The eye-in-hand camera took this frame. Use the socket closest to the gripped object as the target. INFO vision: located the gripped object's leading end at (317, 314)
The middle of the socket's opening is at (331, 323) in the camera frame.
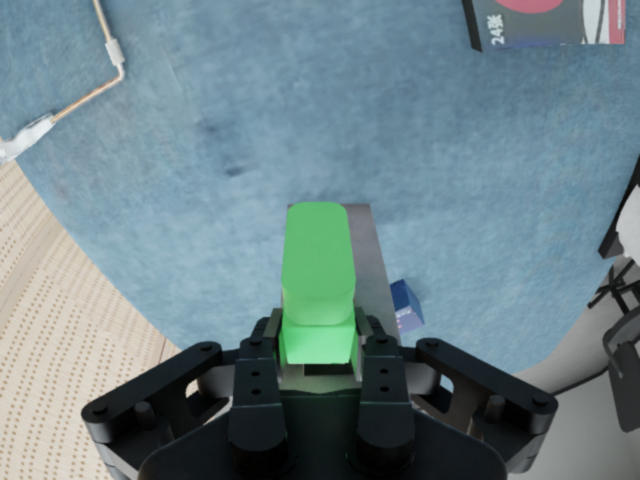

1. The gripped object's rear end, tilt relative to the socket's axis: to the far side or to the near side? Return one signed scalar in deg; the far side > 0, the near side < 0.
1
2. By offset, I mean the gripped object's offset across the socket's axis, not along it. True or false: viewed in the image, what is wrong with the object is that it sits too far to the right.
False
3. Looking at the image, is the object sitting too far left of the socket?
Yes
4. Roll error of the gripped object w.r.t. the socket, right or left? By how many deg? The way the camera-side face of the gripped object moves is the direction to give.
1 degree left
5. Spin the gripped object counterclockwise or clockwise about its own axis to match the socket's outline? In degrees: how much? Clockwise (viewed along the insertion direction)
1 degree counterclockwise
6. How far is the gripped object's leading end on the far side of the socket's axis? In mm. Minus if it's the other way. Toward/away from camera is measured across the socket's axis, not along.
3.0
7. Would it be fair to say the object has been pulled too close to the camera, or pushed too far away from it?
pushed
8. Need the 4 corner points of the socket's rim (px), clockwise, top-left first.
(303, 281), (353, 280), (365, 373), (303, 375)
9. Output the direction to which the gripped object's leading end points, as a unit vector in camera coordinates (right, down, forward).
[-0.02, 0.74, 0.67]
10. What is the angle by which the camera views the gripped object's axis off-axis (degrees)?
34
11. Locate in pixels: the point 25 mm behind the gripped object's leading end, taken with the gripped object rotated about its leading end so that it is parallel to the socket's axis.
(317, 287)
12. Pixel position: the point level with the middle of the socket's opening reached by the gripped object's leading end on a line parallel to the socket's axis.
(317, 318)
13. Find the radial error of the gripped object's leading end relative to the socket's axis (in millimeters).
8.6
